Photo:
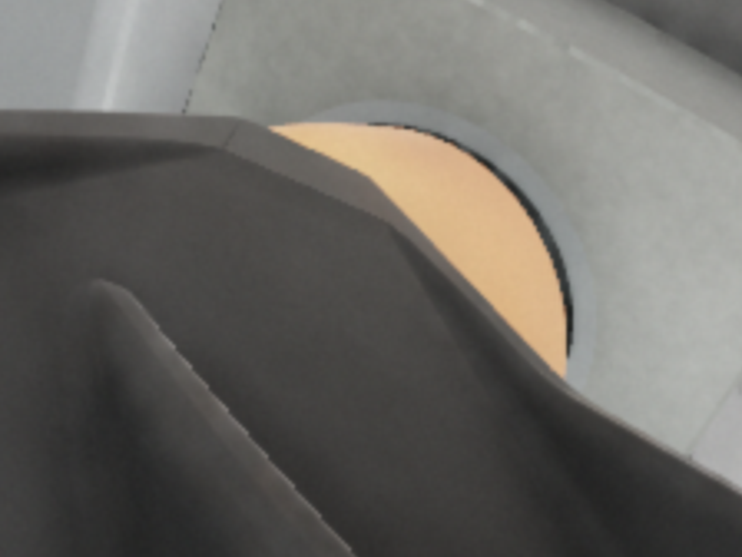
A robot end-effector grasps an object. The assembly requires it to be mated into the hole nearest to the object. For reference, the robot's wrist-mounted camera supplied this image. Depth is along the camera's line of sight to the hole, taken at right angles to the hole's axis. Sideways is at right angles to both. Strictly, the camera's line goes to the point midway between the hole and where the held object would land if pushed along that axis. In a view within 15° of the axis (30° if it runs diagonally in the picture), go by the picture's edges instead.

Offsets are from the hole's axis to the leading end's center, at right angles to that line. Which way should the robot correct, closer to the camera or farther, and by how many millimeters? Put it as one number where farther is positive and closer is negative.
+4.3 mm

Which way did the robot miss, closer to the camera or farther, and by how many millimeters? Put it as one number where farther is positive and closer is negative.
-4.3 mm

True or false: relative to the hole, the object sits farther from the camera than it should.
False

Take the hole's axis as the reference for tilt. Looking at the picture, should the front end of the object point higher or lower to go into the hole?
higher

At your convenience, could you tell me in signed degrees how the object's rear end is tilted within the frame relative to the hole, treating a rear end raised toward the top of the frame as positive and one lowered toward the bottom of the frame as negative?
+11°

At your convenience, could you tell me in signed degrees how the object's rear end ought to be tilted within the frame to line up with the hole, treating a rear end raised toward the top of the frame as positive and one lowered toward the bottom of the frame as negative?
-11°
